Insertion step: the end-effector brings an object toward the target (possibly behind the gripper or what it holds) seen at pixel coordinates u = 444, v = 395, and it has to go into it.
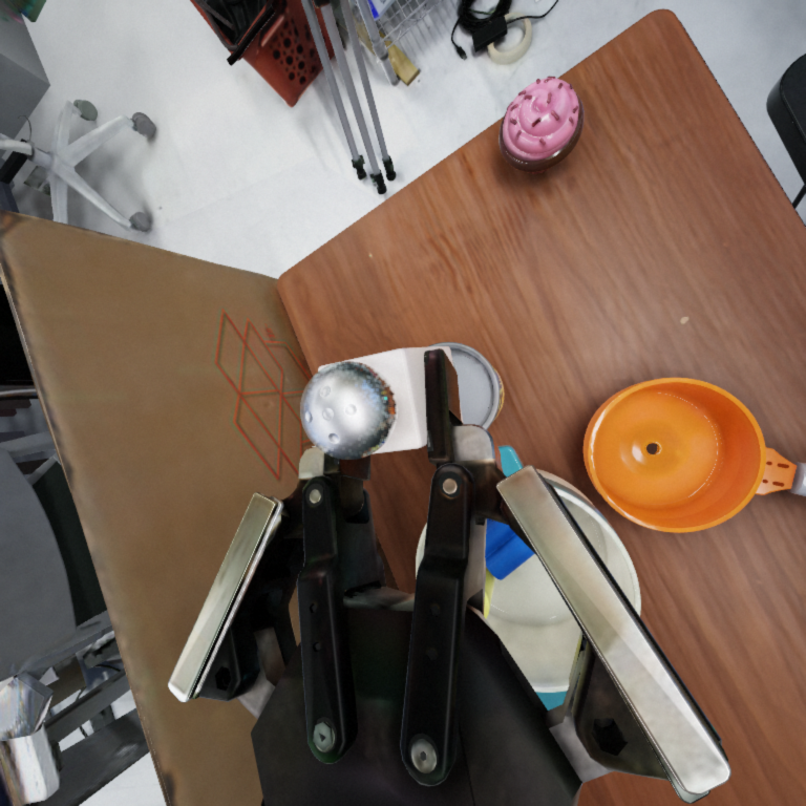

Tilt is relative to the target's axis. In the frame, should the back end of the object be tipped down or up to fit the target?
up
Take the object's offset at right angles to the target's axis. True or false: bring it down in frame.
True
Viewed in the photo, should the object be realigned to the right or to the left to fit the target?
Left
